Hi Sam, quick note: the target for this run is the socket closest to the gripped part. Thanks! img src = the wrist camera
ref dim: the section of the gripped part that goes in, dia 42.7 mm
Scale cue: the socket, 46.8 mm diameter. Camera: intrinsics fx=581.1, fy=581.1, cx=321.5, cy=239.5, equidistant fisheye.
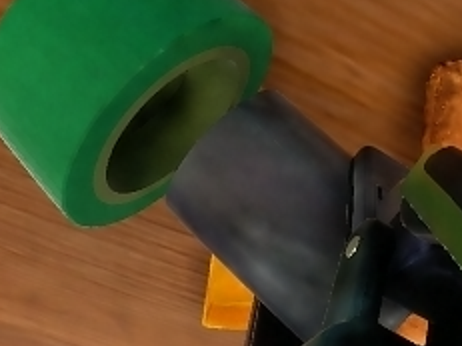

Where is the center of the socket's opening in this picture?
x=175, y=128
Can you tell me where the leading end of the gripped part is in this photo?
x=225, y=152
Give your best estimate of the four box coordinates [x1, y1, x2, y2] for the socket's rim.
[106, 58, 239, 193]
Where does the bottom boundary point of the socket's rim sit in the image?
x=115, y=192
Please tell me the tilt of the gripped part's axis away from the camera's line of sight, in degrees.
72
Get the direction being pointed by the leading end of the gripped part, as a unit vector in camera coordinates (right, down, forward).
[-0.73, -0.68, 0.08]
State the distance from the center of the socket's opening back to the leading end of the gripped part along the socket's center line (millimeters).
13.9
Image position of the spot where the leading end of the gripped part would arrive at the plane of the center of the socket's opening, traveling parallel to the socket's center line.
x=190, y=118
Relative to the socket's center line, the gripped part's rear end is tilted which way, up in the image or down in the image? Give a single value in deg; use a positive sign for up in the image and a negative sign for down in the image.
1
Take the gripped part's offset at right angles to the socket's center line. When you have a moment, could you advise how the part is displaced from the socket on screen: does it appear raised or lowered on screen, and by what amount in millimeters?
Raised, 4.9 mm
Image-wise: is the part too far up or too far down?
Too far up
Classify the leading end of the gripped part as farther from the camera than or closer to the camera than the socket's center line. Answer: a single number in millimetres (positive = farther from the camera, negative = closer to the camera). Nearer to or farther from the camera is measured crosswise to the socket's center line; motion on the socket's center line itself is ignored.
2.6
